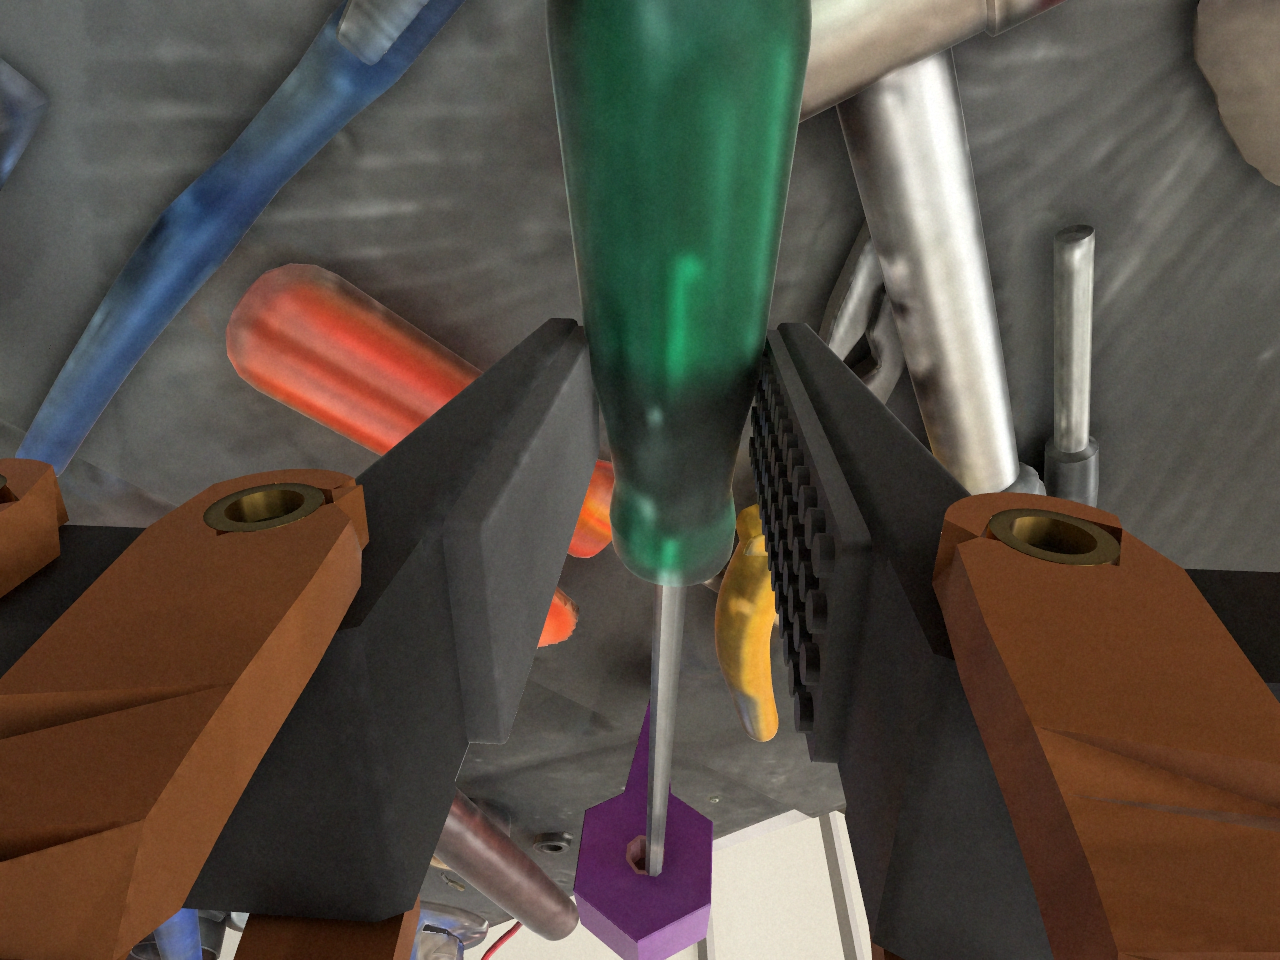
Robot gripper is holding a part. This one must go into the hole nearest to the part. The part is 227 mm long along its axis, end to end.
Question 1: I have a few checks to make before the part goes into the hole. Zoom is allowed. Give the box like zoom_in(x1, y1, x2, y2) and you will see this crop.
zoom_in(620, 820, 720, 920)
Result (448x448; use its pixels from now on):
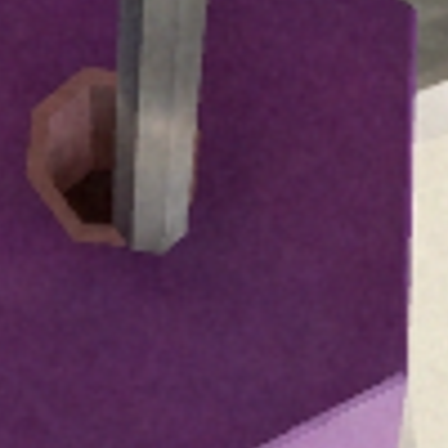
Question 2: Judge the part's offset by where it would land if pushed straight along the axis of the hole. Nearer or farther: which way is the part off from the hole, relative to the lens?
Nearer
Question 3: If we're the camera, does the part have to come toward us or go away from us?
away from us
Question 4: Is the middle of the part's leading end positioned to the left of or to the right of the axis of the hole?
Right
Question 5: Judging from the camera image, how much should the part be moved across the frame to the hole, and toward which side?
2.5 mm toward the left
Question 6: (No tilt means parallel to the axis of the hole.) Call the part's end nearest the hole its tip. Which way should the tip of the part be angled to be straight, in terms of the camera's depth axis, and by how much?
Away from the camera, 3°
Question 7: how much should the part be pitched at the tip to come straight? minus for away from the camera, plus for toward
-3°
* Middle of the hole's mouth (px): (112, 154)
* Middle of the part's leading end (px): (151, 218)
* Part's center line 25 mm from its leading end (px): (152, 45)
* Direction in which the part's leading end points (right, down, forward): [0.01, 0.77, 0.64]
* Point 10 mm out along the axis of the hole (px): (110, 97)
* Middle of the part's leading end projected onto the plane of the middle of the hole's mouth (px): (151, 229)
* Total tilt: 3 deg
